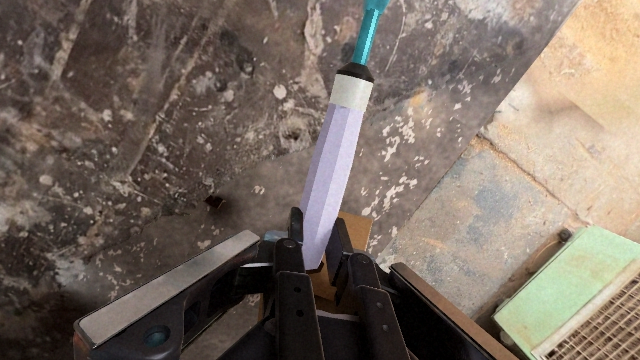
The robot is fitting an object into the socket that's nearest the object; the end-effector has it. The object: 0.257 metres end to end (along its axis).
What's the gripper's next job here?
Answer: Swing the object's back end 5.1 deg left, pivoting on its leading end. Shift the object 3.6 mm away from the camera. Then guide it straight in.
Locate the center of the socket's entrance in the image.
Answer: (305, 262)
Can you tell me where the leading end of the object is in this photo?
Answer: (305, 259)
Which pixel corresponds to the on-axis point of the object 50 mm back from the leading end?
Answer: (325, 187)
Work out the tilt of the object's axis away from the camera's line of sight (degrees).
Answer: 55.7 deg
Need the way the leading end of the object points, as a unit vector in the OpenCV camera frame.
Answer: [-0.24, 0.92, 0.29]
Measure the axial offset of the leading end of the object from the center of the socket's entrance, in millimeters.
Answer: 4.5 mm
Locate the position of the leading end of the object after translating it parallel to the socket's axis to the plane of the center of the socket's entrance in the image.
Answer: (304, 265)
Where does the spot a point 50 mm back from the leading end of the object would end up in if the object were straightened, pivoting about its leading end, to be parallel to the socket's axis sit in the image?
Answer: (317, 185)
